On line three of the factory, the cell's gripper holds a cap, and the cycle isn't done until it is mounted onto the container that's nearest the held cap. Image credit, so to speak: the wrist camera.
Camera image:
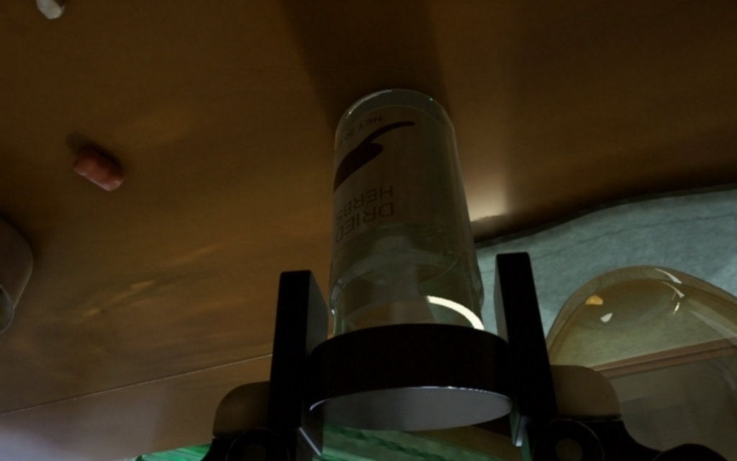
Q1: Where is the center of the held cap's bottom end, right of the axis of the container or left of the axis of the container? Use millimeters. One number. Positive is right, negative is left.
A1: 0
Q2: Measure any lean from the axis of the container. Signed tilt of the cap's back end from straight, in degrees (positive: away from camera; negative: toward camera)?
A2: +16°
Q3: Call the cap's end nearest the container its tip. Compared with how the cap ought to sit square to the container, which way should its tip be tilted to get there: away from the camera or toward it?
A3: Away from the camera
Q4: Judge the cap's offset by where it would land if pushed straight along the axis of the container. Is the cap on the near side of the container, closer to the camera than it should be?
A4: Yes
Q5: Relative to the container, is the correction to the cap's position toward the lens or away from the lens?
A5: Away from the lens
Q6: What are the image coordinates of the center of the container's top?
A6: (408, 342)
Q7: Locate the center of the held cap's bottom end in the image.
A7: (409, 356)
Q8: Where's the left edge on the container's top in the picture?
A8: (333, 346)
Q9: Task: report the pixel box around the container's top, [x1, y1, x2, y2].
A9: [334, 296, 484, 380]
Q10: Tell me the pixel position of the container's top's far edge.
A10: (411, 381)
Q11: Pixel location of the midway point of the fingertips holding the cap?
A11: (405, 277)
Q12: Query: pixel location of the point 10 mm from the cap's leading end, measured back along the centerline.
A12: (411, 402)
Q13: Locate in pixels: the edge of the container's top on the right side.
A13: (485, 337)
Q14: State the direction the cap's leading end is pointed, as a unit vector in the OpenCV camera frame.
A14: [-0.02, -0.88, 0.48]
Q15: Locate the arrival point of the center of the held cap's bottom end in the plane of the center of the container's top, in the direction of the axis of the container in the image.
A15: (405, 308)
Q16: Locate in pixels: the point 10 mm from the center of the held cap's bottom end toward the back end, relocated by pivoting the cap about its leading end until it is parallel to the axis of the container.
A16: (412, 397)
